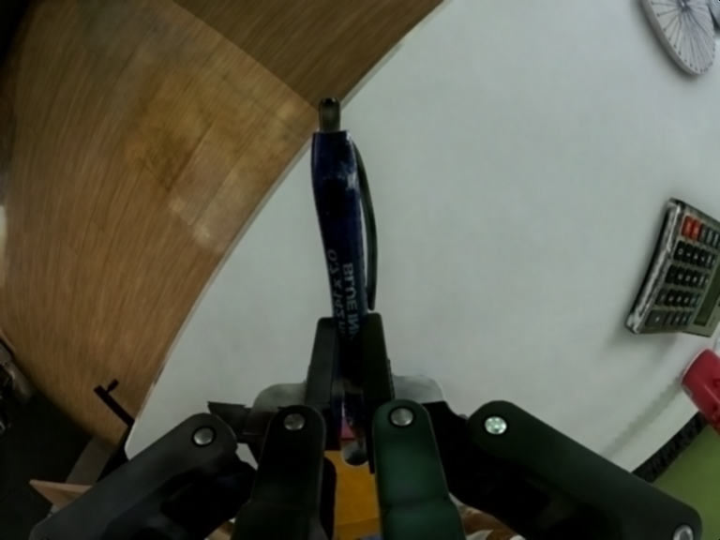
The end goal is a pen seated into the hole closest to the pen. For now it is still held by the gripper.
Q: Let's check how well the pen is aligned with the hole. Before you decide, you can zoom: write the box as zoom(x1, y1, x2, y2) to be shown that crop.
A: zoom(320, 380, 420, 480)
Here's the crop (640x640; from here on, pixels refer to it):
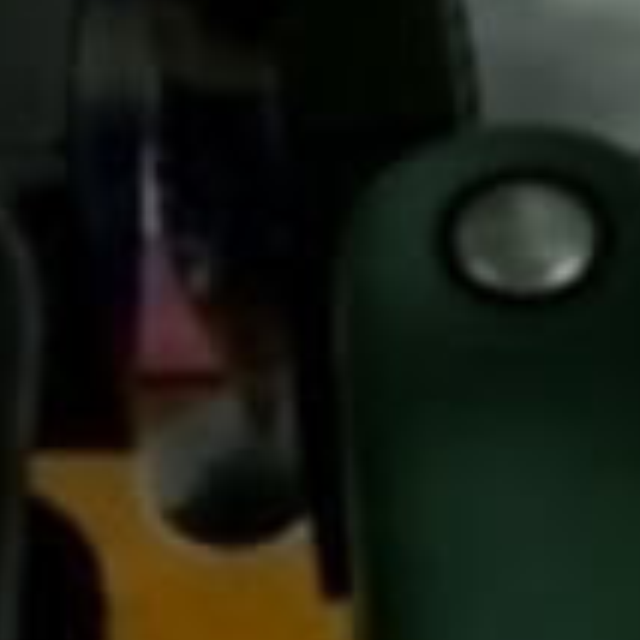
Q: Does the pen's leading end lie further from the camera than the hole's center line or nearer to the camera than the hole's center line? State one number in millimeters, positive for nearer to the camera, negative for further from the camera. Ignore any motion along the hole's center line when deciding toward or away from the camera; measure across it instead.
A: -1.5
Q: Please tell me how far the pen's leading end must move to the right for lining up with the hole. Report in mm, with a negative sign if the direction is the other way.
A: -3.3
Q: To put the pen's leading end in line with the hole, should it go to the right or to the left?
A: left
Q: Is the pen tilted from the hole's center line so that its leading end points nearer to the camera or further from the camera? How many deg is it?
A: further, 4.3°
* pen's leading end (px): (271, 426)
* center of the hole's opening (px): (234, 475)
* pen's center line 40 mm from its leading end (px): (242, 128)
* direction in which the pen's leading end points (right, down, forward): [0.05, 0.87, 0.49]
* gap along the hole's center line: 4.6 mm
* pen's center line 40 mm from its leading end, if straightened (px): (238, 92)
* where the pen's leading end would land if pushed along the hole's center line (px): (274, 456)
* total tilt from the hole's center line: 4.3°
